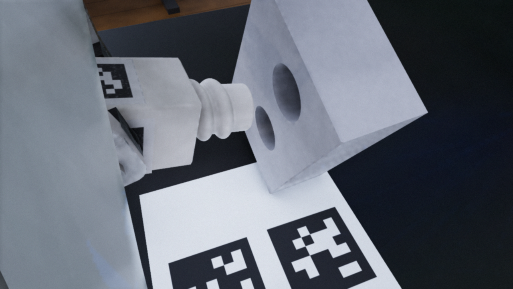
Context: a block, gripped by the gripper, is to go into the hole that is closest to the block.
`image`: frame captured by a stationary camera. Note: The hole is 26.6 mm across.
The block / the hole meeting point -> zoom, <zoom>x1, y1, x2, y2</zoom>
<zoom>50, 0, 300, 250</zoom>
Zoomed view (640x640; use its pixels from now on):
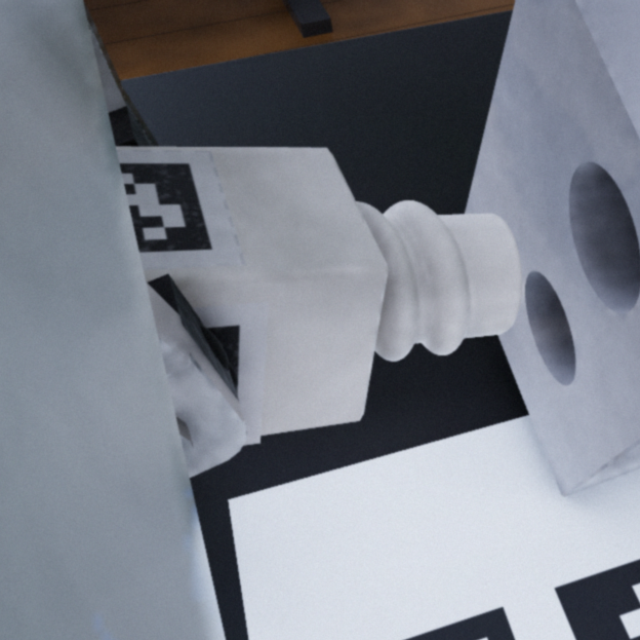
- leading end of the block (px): (495, 274)
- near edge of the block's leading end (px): (523, 268)
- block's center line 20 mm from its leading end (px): (380, 282)
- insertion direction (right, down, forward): [0.91, -0.30, 0.28]
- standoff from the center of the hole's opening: 20 mm
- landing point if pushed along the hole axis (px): (602, 243)
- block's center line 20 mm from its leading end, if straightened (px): (380, 307)
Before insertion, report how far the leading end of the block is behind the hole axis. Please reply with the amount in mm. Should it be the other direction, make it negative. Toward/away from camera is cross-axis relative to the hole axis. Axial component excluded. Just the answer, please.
0
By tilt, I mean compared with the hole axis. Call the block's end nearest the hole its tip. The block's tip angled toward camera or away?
away
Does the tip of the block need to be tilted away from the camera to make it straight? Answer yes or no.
no
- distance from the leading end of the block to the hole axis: 1 mm
